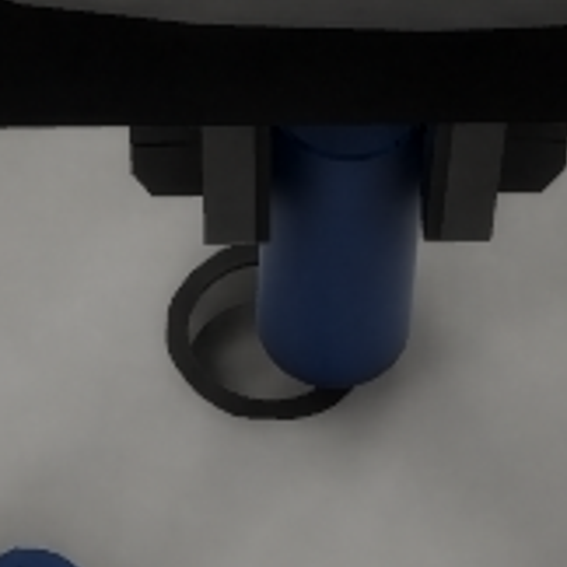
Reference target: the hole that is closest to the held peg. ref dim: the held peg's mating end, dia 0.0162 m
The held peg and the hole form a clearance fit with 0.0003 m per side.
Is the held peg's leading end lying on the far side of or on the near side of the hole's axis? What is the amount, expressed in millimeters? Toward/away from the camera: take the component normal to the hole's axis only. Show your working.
Lower end at [333, 321], hole at [269, 329]
Gap along the axis ≈ 2.7 mm
Pushed straight in, it lands at [332, 334]
Its miss has a component of 1.8 px to the near side
Scale that way ≈ 8.17 px/mm
Offset = 1.8 / 8.17 = 0.2 mm
Answer: Near side, 0.2 mm
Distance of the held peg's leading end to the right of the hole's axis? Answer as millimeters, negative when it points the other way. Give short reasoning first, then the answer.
Lower end at [333, 321], hole at [269, 329]
Gap along the axis ≈ 2.7 mm
Pushed straight in, it lands at [332, 334]
Its miss has a component of 63.6 px right
Scale that way ≈ 9.54 px/mm
Offset = 63.6 / 9.54 = 6.7 mm
Answer: 6.7
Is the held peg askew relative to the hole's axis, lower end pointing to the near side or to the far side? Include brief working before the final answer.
Lower end at [333, 321]
30 mm back along its center line: [342, 185]
If it were straight, that would be at [342, 168]
The difference has a component of 17.5 px to the near side
At about 8.41 px/mm, that's 17.5 / 8.41 = 2.1 mm
Its upper end leans asin(2.1 / 30) = 4° that way, so its lower end points to the far side
Answer: Far side
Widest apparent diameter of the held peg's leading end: 154 px
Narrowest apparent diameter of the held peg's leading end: 137 px
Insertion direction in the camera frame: [0.00, 0.51, 0.86]
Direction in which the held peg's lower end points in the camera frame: [0.00, 0.44, 0.90]
